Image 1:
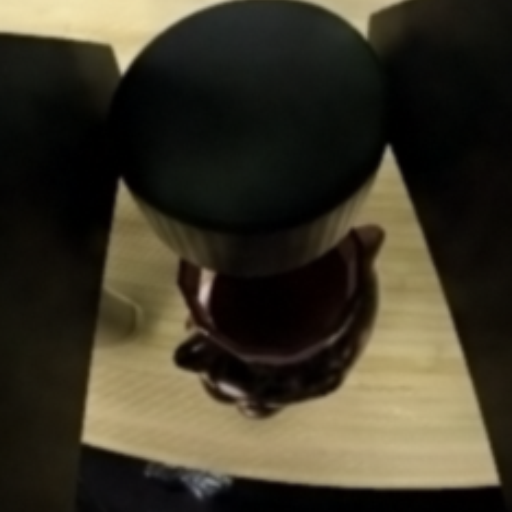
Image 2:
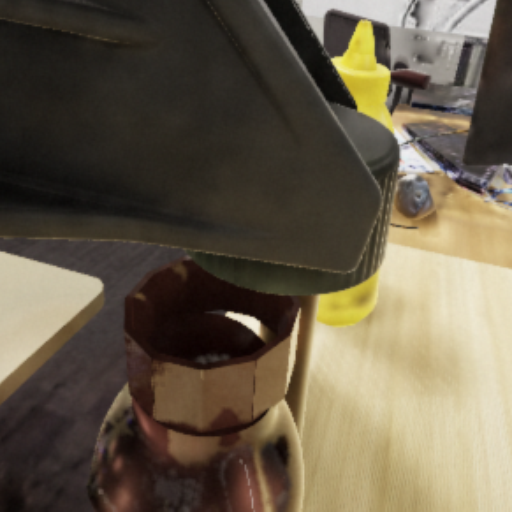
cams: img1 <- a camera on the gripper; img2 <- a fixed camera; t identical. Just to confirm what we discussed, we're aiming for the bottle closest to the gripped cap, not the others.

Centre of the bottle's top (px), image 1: [270, 264]
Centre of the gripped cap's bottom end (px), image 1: [254, 159]
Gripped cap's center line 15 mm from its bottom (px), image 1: [247, 111]
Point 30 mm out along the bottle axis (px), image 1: [261, 203]
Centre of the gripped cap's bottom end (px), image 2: [286, 228]
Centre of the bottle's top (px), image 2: [214, 300]
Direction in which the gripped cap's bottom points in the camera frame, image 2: [-0.07, 0.91, 0.40]
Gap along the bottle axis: 17.5 mm
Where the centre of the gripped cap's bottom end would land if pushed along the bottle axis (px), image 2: [279, 305]
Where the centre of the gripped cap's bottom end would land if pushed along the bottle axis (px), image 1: [260, 201]
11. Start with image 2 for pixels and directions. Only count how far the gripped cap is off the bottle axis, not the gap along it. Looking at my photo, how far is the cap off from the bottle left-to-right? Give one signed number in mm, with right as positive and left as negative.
+12.7 mm
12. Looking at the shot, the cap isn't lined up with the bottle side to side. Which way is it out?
Right
